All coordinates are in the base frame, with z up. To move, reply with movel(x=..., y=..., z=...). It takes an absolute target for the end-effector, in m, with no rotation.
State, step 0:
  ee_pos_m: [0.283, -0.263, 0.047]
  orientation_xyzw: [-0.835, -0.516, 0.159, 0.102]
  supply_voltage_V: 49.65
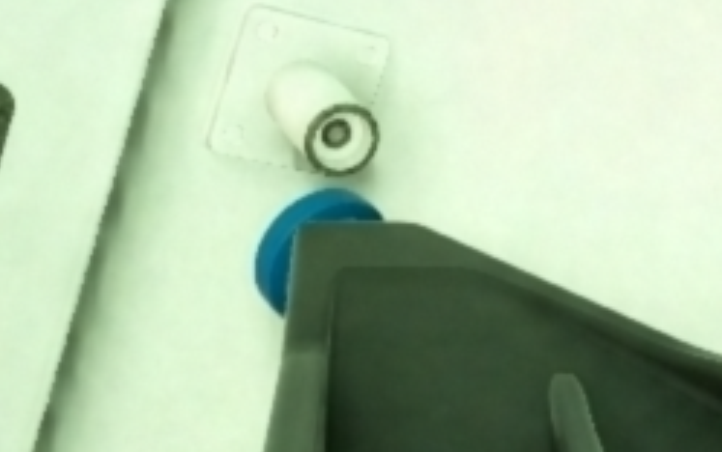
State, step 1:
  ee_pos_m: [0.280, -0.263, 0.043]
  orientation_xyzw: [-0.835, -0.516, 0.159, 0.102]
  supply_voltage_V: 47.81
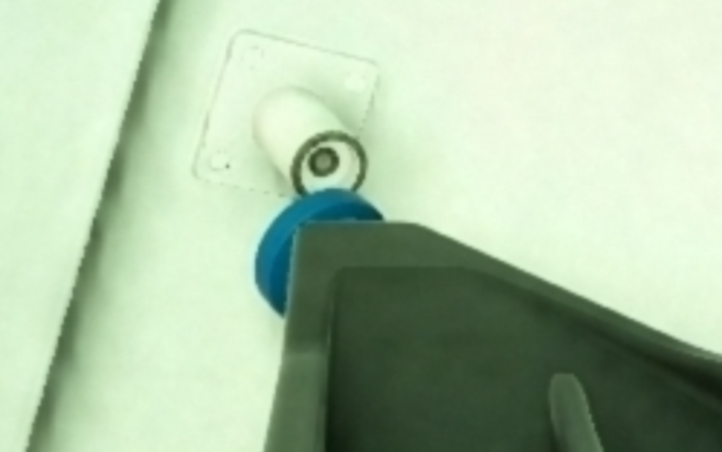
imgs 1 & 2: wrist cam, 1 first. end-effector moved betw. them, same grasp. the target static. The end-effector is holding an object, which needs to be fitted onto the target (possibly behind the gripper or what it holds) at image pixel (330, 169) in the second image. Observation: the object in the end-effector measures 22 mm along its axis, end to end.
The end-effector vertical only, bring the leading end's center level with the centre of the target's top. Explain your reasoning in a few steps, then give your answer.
Now at [0.280, -0.263, 0.043]
Move by [0.000, 0.000, -0.010]
x: 0.280 + 0.000 = 0.280
y: -0.263 + 0.000 = -0.263
z: 0.043 - 0.010 = 0.033
=> movel(x=0.280, y=-0.263, z=0.033)

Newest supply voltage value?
47.81 V

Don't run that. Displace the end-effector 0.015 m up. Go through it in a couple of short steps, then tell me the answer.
Now at [0.280, -0.263, 0.043]
Move by [0.000, 0.000, 0.015]
x: 0.280 + 0.000 = 0.280
y: -0.263 + 0.000 = -0.263
z: 0.043 + 0.015 = 0.058
=> movel(x=0.280, y=-0.263, z=0.058)
